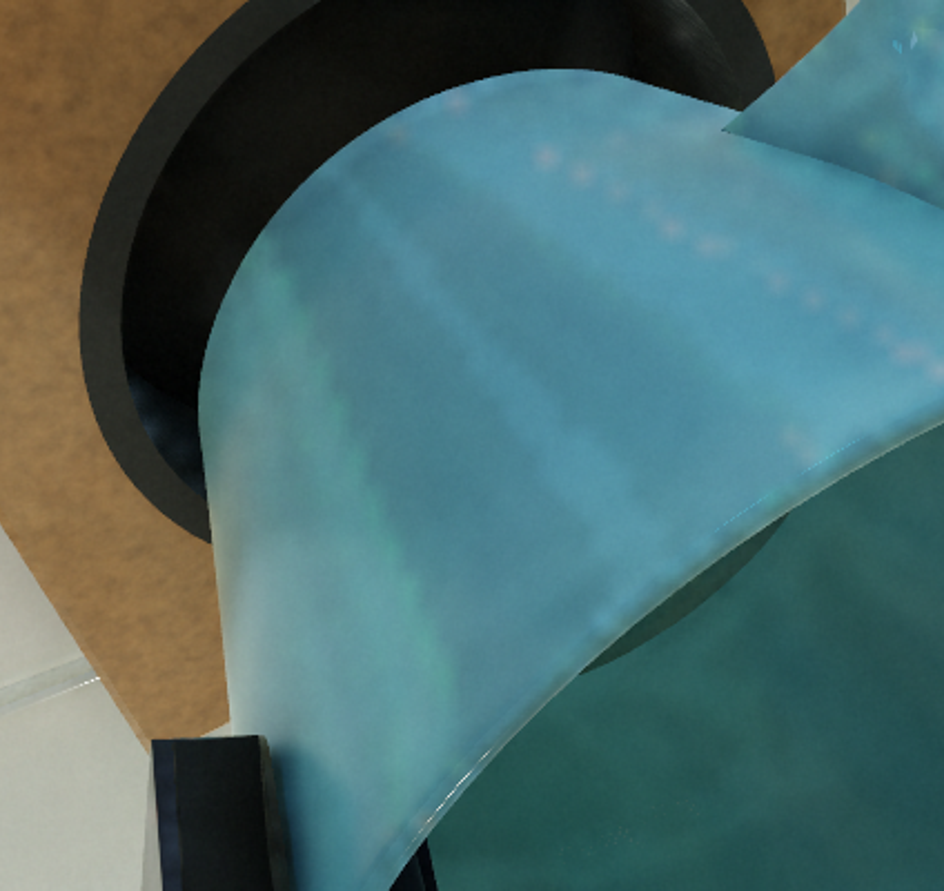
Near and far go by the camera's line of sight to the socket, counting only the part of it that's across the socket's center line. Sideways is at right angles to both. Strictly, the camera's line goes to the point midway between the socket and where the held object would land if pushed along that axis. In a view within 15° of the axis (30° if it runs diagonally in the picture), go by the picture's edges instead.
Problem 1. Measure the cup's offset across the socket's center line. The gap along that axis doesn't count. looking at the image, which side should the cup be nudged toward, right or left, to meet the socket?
right
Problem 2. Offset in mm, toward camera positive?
-0.8 mm
